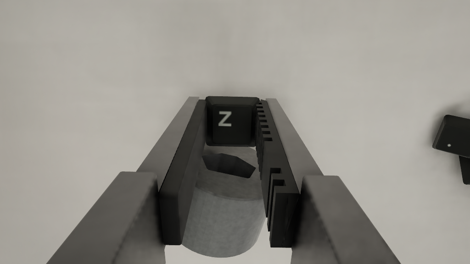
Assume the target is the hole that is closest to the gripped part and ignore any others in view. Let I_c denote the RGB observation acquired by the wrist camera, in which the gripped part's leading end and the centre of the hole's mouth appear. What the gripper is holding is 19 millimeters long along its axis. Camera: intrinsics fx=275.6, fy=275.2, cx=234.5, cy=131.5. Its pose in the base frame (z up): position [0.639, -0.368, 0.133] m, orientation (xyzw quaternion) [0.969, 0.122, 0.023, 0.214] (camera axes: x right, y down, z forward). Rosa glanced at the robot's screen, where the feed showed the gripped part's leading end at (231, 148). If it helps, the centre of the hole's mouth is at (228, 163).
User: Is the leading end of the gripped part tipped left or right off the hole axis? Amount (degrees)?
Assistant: 13.0 degrees right

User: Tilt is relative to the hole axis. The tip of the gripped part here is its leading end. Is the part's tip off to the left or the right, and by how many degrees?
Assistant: The right, 13.0°

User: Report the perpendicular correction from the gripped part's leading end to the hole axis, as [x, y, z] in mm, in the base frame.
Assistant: [-0.1, 0.0, 6.3]

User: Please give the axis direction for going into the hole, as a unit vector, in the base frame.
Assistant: [0.00, -1.00, 0.00]

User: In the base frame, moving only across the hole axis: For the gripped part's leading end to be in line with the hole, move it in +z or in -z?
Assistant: +z

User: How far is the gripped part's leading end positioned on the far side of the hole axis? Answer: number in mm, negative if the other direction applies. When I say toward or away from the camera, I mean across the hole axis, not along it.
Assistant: 6

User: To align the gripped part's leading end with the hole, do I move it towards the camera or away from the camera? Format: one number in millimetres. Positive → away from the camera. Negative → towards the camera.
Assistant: -6

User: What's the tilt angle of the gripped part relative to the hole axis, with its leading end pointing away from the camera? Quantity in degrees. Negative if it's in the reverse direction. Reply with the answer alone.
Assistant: -0.7

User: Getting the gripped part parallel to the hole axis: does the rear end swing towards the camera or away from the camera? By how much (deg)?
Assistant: 0.7 degrees towards
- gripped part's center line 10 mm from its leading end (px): (232, 121)
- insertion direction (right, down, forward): [-0.25, 0.88, 0.41]
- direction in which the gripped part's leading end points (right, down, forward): [-0.02, 0.92, 0.39]
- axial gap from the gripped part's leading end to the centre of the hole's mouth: 3 mm
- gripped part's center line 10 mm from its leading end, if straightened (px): (238, 123)
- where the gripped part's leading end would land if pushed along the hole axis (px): (229, 154)
